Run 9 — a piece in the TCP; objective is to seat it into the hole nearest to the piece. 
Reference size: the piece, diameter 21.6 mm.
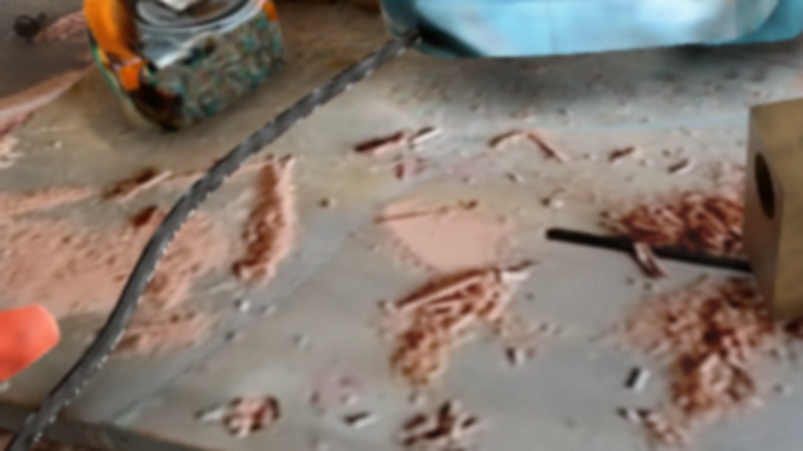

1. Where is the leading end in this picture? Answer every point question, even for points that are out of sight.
[44, 324]
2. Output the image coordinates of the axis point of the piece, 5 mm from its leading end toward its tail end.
[29, 331]
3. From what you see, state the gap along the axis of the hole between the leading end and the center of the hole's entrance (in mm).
236 mm
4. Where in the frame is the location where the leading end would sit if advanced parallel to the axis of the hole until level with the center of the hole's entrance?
[764, 187]
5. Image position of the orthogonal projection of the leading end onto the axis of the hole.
[44, 323]
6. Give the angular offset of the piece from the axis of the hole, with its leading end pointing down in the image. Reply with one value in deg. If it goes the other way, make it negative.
-14
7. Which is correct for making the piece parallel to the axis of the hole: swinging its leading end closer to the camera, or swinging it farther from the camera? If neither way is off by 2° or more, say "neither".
Farther
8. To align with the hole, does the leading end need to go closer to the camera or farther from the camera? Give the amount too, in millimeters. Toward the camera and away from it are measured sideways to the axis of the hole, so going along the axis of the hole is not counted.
Hard to tell from this view: probably between 6 mm closer and 8 mm farther. A closer look or another angle would help.
